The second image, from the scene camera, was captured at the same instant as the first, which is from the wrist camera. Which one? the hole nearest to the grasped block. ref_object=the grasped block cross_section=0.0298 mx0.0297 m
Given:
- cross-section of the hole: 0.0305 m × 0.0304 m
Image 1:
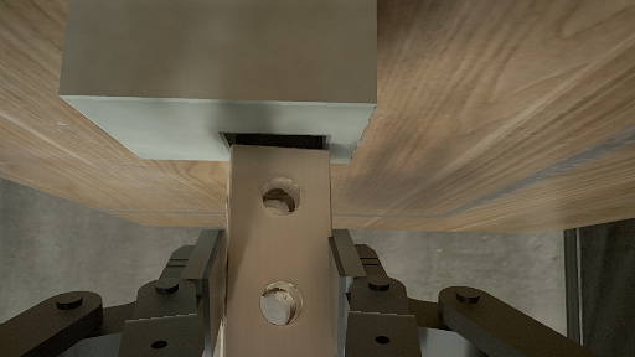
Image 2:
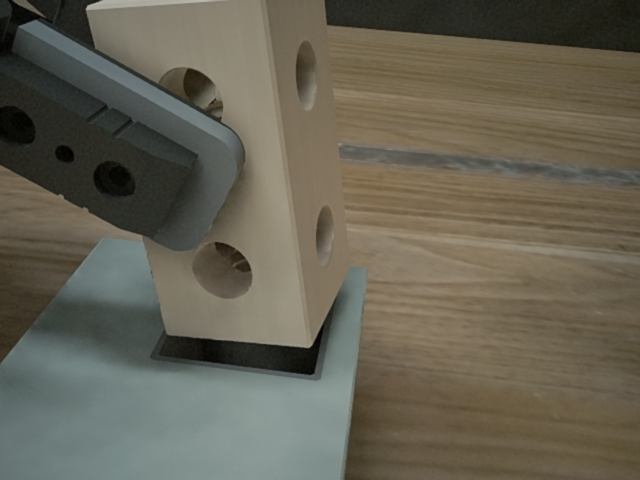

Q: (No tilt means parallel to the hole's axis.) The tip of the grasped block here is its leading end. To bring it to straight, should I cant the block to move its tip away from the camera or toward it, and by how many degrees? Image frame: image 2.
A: Tip away from the camera, 4°

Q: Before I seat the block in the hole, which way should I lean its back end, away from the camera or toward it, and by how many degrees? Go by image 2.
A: Toward the camera, by 4 degrees.

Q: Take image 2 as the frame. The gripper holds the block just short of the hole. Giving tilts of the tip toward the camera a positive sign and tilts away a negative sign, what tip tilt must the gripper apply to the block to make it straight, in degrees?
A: -4°

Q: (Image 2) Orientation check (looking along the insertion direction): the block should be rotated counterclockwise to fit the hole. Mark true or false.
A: True

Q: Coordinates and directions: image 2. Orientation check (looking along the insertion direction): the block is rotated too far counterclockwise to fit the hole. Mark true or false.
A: False

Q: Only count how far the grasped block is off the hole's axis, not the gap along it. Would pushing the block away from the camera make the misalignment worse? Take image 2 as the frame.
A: No

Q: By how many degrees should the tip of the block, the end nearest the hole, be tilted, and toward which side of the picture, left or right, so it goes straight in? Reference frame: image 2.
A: 9° to the left

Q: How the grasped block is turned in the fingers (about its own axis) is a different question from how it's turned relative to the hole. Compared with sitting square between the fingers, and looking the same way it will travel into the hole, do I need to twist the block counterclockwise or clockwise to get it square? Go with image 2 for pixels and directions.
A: counterclockwise

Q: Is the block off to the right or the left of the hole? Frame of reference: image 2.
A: It's off to the right.

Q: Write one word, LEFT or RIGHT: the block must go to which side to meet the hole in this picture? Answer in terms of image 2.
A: LEFT

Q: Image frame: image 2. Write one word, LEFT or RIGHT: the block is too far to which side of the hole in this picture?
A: RIGHT
